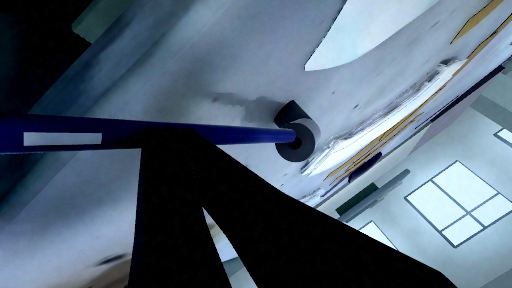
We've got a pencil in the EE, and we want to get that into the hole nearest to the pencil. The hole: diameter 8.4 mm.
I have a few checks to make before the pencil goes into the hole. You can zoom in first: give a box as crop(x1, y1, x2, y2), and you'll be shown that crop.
crop(250, 90, 350, 190)
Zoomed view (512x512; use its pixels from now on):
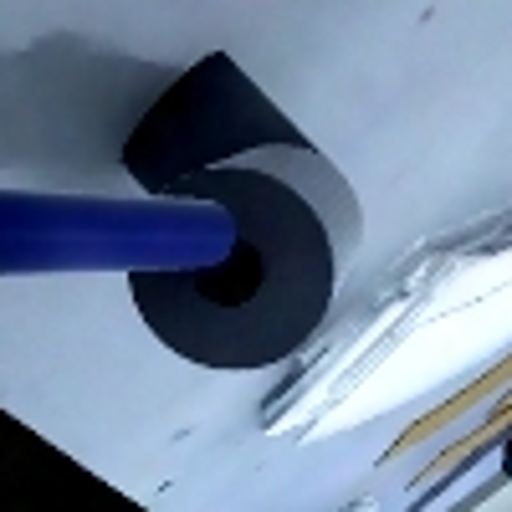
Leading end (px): [213, 233]
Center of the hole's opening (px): [227, 271]
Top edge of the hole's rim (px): [228, 236]
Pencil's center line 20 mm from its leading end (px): [116, 233]
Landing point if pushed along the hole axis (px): [222, 228]
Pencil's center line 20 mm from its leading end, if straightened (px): [172, 262]

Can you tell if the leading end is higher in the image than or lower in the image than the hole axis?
Higher

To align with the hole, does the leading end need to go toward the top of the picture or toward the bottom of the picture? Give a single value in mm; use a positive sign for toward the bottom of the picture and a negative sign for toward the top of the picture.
5.1

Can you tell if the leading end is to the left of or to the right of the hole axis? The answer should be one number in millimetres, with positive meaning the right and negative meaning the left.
-0.7

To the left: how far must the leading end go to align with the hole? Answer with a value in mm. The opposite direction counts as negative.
-0.7

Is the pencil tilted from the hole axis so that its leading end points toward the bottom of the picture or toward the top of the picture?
Down
